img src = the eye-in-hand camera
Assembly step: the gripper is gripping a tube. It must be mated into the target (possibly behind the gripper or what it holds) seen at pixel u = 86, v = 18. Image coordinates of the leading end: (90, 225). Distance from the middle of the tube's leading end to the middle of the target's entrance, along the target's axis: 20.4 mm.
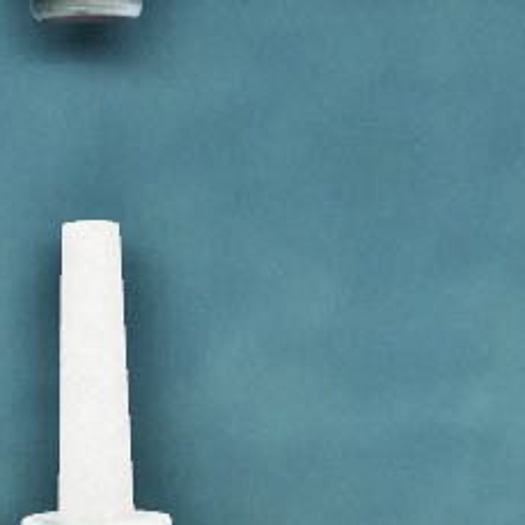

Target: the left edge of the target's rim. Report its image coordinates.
(39, 19)
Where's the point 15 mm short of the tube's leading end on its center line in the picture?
(93, 367)
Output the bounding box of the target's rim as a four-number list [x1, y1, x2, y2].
[40, 15, 132, 22]
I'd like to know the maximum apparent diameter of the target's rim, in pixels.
92
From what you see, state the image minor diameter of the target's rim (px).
6
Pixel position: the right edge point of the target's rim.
(132, 17)
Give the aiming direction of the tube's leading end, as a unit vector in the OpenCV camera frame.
[-0.02, -1.00, -0.05]
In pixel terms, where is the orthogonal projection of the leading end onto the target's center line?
(88, 225)
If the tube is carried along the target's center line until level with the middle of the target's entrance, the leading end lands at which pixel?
(88, 18)
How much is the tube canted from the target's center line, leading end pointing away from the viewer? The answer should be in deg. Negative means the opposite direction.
+14.3
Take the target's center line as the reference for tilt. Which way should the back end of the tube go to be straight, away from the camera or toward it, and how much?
Away from the camera, 14.3 degrees.
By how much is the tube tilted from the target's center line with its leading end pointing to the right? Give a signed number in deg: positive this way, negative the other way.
-0.5
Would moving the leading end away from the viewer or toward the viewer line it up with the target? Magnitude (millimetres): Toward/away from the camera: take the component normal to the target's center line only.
Unclear from this view: somewhere between 12 mm toward and 2 mm away. I'd look again from closer, or from another side.
